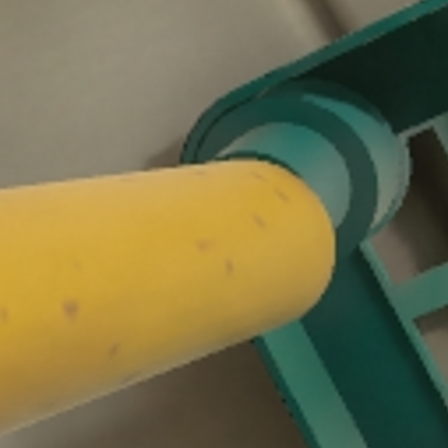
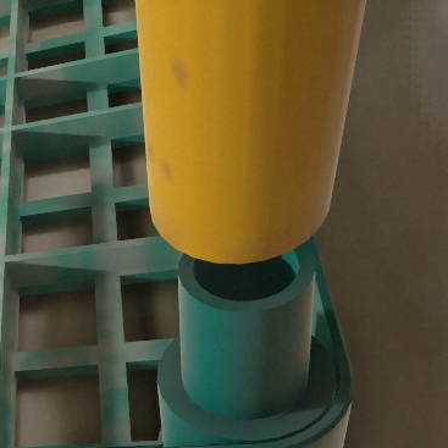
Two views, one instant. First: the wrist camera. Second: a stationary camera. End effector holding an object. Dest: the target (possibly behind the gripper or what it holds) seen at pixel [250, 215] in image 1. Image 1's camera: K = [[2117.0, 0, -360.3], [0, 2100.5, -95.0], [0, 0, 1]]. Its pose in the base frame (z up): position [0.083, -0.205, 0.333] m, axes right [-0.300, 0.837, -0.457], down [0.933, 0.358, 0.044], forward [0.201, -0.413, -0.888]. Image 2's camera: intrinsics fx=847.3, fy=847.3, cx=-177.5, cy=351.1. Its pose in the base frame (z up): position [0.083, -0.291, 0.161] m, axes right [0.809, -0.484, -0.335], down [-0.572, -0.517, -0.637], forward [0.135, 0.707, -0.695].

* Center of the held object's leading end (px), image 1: (248, 244)
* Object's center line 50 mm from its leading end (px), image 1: (105, 280)
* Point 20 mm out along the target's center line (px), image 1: (213, 246)
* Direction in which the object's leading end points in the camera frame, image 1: [0.52, 0.07, 0.85]
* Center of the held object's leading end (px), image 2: (236, 199)
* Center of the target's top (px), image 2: (244, 266)
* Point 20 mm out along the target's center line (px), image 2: (246, 137)
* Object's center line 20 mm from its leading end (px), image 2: (243, 68)
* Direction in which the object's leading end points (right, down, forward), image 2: [0.34, 0.53, 0.77]
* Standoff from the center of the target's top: 9.4 mm
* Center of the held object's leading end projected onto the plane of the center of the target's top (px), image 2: (236, 254)
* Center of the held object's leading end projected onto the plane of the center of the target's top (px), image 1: (264, 229)
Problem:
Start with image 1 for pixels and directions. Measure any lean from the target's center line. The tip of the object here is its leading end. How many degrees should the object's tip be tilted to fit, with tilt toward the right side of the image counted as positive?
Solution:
-4°
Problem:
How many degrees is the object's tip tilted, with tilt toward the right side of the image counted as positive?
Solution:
4°
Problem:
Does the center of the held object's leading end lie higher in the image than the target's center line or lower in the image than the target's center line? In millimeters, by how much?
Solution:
Lower, 1.6 mm
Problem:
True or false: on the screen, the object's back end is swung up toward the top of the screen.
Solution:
True
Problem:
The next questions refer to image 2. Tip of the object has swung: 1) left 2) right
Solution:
1
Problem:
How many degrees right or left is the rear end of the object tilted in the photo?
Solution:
2° right.
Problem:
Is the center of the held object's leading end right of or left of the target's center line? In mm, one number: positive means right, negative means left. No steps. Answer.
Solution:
-1.0
